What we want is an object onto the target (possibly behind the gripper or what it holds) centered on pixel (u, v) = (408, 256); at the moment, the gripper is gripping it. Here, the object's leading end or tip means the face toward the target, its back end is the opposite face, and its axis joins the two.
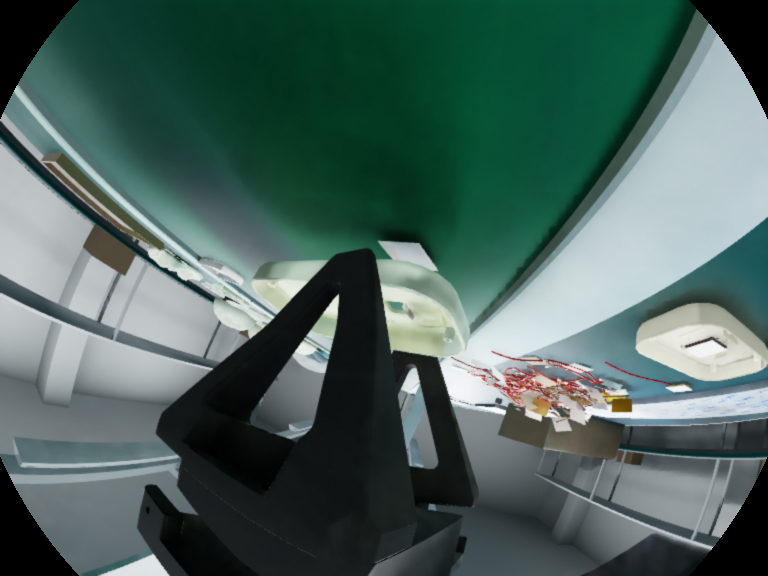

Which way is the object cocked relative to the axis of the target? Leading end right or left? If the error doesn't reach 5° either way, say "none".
none

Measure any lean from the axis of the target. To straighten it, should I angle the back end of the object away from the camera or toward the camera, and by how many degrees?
Away from the camera, 9 degrees

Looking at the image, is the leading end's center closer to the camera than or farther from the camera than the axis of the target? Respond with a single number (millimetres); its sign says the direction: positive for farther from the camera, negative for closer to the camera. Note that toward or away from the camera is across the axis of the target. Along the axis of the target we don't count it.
-2

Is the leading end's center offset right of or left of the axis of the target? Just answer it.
Left

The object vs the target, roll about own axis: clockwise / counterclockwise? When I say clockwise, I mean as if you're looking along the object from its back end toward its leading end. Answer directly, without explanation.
Clockwise

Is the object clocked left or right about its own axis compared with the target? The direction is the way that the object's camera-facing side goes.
Right
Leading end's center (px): (354, 296)
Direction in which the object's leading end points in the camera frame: [0.33, -0.83, 0.46]
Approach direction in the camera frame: [0.36, -0.88, 0.32]
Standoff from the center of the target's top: 28 mm
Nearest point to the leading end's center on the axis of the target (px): (386, 311)
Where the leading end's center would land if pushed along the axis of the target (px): (378, 242)
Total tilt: 9°
